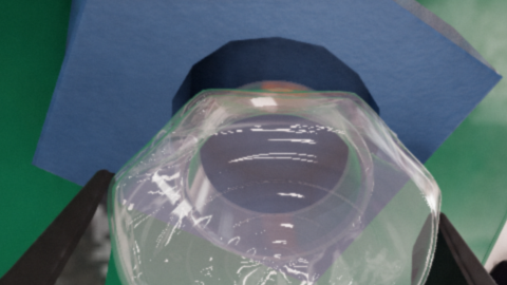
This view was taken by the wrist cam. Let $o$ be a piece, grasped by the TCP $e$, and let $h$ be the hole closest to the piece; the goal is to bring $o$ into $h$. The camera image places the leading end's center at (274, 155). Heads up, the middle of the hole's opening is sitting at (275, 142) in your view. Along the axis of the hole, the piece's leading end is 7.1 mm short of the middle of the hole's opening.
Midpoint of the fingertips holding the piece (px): (282, 215)

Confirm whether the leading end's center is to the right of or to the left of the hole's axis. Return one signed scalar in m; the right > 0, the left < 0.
0.000
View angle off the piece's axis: 30.3°
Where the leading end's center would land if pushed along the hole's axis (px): (276, 142)

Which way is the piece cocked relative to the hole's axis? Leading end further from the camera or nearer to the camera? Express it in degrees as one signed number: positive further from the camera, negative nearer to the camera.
1.0

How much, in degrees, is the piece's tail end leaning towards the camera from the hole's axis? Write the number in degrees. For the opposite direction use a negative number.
1.0
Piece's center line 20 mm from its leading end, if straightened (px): (270, 200)

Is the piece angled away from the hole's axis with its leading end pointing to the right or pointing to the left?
Left
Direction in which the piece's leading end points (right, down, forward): [-0.05, -0.57, 0.82]
